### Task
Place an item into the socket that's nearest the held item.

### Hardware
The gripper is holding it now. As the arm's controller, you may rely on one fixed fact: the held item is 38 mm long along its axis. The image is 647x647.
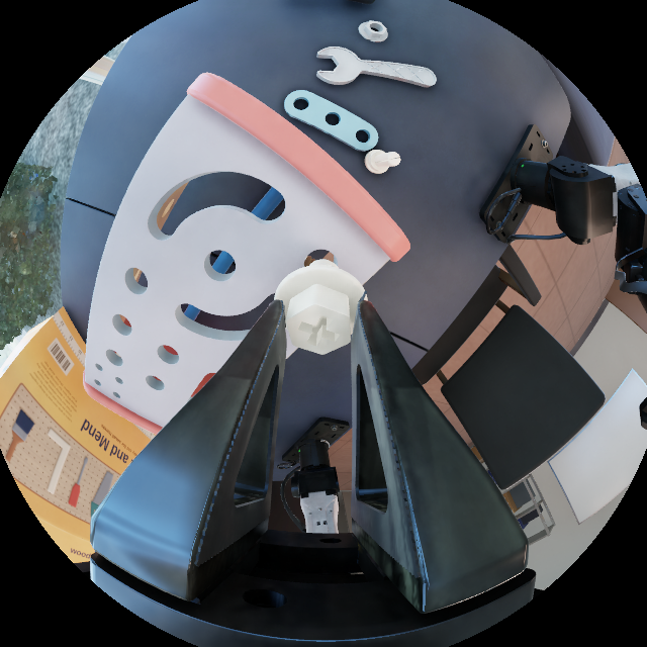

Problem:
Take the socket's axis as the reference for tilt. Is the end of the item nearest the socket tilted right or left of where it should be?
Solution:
right
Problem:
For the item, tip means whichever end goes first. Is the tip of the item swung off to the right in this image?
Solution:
Yes.
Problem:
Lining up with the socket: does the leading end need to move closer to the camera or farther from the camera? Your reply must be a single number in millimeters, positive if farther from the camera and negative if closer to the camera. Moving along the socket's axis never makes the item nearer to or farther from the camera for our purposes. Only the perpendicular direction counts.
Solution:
-0.4
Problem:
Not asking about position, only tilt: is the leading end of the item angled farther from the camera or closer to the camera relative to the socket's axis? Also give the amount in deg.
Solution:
Closer, 6°
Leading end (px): (322, 271)
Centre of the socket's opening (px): (320, 265)
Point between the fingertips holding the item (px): (320, 312)
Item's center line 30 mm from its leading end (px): (318, 315)
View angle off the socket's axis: 21°
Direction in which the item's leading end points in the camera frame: [0.04, -0.67, 0.74]
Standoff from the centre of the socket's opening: 6.3 mm
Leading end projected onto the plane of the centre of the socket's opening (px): (320, 266)
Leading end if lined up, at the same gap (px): (322, 270)
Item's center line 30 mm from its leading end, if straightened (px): (333, 303)
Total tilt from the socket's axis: 13°
